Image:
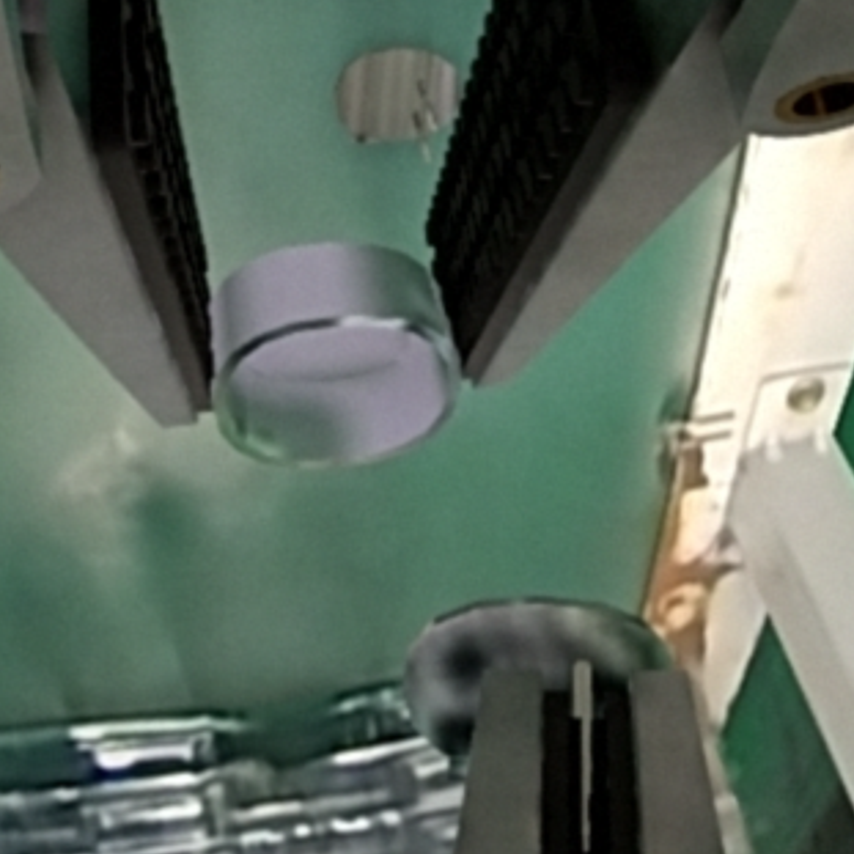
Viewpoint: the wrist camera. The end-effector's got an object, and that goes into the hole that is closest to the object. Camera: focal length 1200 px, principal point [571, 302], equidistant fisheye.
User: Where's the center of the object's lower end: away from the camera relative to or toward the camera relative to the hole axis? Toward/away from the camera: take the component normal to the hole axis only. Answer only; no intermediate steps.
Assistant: away
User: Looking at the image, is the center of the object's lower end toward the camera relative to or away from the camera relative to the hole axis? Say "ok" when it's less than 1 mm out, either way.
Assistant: away
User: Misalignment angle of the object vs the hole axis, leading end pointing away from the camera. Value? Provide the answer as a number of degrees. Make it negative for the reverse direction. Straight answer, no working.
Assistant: +21
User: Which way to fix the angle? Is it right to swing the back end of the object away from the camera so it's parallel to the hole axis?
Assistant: yes
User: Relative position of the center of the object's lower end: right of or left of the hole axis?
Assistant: right
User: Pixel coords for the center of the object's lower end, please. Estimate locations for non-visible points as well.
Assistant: [539, 686]
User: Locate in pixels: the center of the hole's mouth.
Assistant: [338, 395]
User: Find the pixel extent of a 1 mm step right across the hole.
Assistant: 9.3
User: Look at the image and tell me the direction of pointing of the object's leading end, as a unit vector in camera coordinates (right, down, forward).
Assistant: [0.00, -0.38, 0.93]
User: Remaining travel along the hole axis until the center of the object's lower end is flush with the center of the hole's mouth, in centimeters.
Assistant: 3.9 cm
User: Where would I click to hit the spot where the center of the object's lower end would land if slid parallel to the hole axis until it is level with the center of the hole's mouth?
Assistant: [452, 381]
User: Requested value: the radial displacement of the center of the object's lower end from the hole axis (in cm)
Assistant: 1.2 cm
